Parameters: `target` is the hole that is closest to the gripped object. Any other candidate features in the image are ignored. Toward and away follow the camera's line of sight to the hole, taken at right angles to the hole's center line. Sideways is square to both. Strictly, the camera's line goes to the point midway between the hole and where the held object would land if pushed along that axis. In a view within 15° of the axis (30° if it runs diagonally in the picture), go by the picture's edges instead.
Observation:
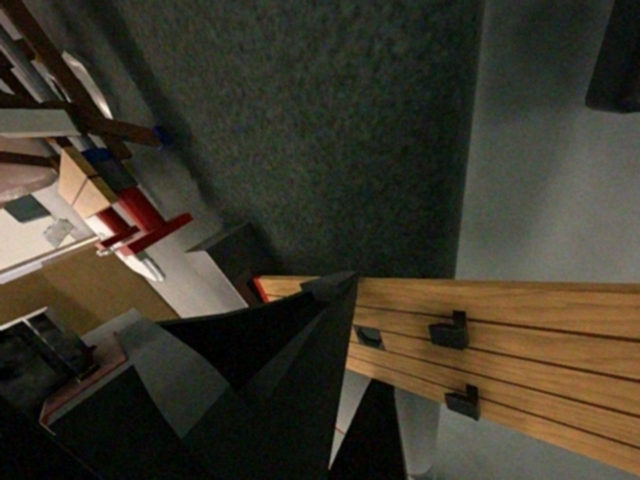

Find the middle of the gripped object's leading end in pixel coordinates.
[274, 313]
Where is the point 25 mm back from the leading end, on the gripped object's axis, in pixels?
[294, 317]
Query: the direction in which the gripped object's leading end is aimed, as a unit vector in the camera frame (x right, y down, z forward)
[-0.78, 0.11, 0.62]
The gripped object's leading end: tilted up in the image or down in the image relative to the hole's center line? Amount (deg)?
Down, 1°
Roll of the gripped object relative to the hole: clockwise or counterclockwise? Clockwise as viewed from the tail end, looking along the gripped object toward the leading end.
Clockwise
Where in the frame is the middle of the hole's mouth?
[272, 313]
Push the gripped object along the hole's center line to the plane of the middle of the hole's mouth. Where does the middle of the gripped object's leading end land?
[271, 312]
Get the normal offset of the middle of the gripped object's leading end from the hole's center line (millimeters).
2 mm
